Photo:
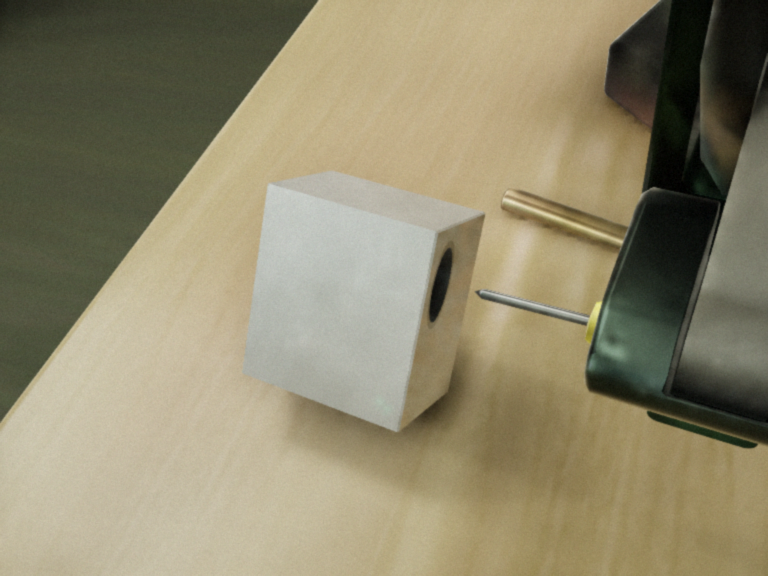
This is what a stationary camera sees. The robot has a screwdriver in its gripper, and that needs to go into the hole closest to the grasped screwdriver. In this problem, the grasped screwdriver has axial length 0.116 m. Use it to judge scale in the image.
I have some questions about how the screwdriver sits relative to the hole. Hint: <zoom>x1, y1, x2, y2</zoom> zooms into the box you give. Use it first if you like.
<zoom>410, 190, 630, 410</zoom>
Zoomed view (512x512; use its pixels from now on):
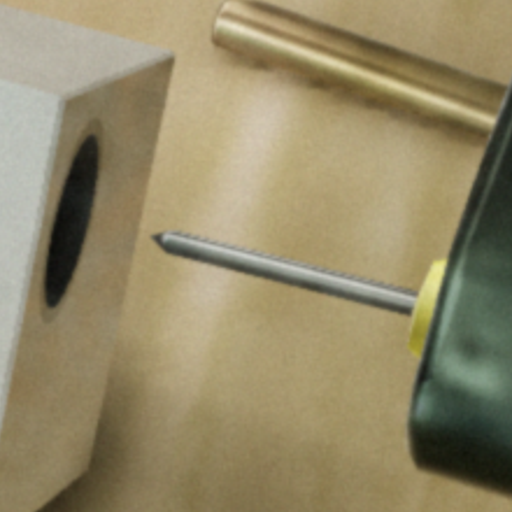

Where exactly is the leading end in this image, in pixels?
(148, 236)

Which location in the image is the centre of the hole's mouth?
(71, 222)

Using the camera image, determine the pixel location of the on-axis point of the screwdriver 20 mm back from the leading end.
(343, 286)

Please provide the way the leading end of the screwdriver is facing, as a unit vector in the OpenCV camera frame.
[-0.88, -0.23, 0.40]

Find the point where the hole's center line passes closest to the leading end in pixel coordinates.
(152, 246)

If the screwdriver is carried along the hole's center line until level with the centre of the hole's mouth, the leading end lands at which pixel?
(68, 211)

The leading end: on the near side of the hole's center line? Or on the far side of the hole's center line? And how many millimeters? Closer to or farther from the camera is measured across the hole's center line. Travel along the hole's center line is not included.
Near side, 2.1 mm

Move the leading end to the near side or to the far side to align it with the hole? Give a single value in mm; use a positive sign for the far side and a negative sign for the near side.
2.1

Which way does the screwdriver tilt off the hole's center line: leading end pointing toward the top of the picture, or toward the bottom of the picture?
Down

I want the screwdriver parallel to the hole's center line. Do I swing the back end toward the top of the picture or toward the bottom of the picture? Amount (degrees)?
Down, 3°

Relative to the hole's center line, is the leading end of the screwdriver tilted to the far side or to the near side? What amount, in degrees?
Far side, 2°

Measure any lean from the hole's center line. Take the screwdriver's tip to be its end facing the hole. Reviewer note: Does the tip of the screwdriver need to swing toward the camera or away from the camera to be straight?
The tip needs to swing 2° toward the camera.
